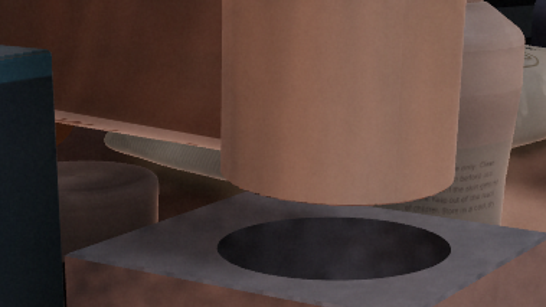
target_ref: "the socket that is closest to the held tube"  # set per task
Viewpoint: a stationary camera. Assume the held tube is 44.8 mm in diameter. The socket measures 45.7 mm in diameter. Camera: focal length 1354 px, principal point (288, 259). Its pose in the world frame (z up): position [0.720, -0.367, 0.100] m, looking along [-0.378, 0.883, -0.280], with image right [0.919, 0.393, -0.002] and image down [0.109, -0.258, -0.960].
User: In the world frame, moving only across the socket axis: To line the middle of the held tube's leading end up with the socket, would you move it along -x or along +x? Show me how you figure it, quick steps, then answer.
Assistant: Move right ≈ -0.6 mm, along [0.93, 0.36, 0.00]
Move farther from the camera ≈ 0.7 mm, along [-0.36, 0.93, 0.00]
x: -0.6 × 0.93 + 0.7 × -0.36 = -0.8 mm
=> -x

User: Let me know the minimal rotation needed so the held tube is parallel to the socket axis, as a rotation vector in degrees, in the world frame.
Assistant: [-2, -2, 0]

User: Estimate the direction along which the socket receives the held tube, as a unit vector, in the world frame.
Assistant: [0.00, 0.00, -1.00]

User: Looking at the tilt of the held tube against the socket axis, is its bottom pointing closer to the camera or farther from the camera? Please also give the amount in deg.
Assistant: farther, 3°

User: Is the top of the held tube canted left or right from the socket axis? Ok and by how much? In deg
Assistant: right, 2°

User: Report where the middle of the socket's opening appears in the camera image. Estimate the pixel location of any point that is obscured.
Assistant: (333, 246)

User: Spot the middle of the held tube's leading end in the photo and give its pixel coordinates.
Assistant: (337, 172)

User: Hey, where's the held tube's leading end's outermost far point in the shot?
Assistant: (337, 144)

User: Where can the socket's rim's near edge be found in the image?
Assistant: (333, 280)

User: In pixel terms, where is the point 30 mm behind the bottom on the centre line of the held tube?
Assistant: (343, 16)

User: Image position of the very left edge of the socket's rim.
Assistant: (217, 245)

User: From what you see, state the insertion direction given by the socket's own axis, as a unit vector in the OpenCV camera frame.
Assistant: [0.00, 0.96, 0.28]

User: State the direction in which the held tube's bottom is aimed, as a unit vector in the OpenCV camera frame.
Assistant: [-0.03, 0.95, 0.33]

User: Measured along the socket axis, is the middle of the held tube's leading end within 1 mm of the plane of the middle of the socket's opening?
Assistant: no

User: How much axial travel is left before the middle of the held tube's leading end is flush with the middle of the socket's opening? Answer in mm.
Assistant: 14.9 mm

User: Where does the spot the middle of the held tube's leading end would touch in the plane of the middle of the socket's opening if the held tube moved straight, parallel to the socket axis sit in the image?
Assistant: (336, 247)

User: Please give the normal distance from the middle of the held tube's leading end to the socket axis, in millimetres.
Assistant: 0.9 mm

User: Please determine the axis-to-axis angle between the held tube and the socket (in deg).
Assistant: 3°
